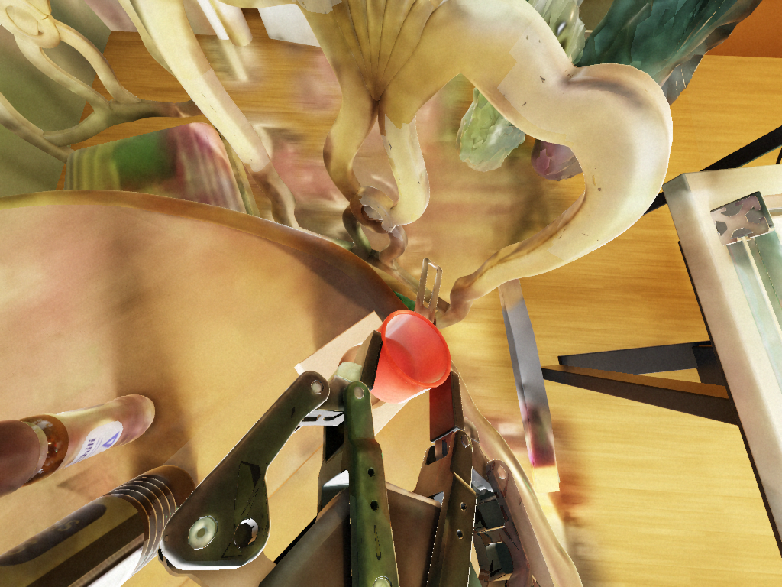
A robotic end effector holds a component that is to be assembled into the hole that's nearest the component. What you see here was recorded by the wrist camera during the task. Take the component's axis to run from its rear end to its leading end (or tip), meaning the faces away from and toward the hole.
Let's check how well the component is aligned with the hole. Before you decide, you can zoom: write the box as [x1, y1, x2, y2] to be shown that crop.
[310, 300, 440, 430]
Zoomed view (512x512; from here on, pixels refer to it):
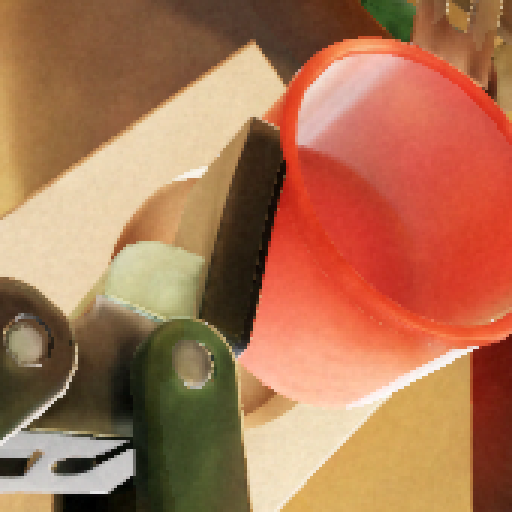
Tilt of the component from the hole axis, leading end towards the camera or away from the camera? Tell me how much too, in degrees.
towards, 12 deg
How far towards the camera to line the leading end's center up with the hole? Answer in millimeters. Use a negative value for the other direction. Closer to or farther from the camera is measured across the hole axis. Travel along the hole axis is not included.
+6
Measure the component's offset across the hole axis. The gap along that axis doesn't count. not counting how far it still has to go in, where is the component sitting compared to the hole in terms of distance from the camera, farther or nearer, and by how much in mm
farther, 6 mm
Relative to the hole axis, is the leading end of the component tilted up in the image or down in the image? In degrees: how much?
down, 17 deg
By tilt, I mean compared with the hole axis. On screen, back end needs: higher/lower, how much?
Lower, 17°
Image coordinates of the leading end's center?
[312, 265]
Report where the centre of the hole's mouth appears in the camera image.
[231, 292]
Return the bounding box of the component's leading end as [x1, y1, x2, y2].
[187, 142, 426, 409]
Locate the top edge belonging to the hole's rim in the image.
[214, 165]
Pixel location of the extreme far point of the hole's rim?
[344, 272]
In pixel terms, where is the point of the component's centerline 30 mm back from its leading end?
[408, 191]
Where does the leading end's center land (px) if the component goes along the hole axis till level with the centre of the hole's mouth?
[255, 276]
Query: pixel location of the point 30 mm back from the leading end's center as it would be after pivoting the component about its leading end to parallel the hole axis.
[390, 250]
